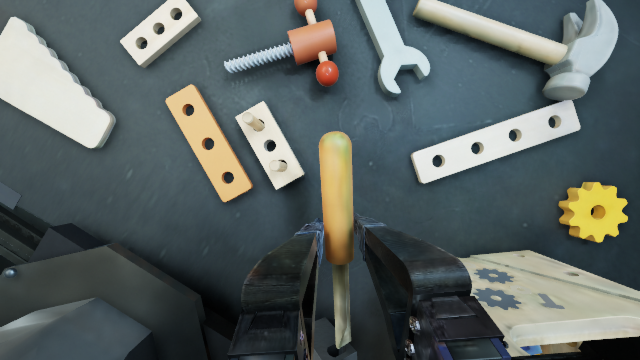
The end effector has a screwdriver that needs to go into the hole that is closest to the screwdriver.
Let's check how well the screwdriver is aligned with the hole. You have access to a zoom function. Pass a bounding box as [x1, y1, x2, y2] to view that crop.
[290, 250, 400, 360]
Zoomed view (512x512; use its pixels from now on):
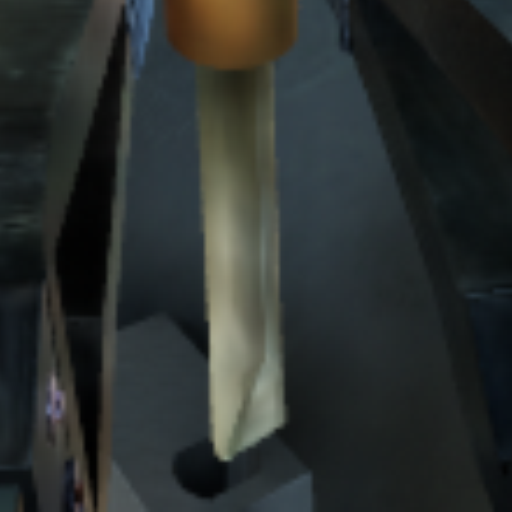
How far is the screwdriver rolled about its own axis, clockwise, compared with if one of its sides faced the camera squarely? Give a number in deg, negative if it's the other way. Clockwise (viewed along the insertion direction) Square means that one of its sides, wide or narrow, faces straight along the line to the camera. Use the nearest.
-33
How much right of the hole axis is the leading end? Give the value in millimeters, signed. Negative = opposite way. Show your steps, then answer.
Leading end at (249, 437), hole at (217, 462)
Gap along the axis ≈ 7.9 mm
Pushed straight in, it lands at (251, 484)
Its miss has a component of 33.1 px right
Scale that way ≈ 6.02 px/mm
Offset = 33.1 / 6.02 = 5.5 mm
=> 5.5
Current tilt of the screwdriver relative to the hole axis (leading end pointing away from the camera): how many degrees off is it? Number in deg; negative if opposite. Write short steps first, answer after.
If it were straight, the screwdriver would be seen about 51° from end-on
It's seen about 38° from end-on
Its rear end leans 51 - 38 = 13° closer to the camera, so its leading end points farther from the camera
=> 13
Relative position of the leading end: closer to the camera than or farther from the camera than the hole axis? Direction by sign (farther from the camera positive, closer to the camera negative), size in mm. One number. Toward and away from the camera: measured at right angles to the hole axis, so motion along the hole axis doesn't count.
-4.2
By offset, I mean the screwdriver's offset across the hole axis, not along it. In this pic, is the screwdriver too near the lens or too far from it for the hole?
Too near
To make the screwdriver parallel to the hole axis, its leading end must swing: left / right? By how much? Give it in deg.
0°
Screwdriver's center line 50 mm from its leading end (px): (238, 179)
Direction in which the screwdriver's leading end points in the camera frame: [0.06, 0.97, 0.24]
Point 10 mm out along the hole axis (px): (215, 405)
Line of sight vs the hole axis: 50°
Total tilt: 13°
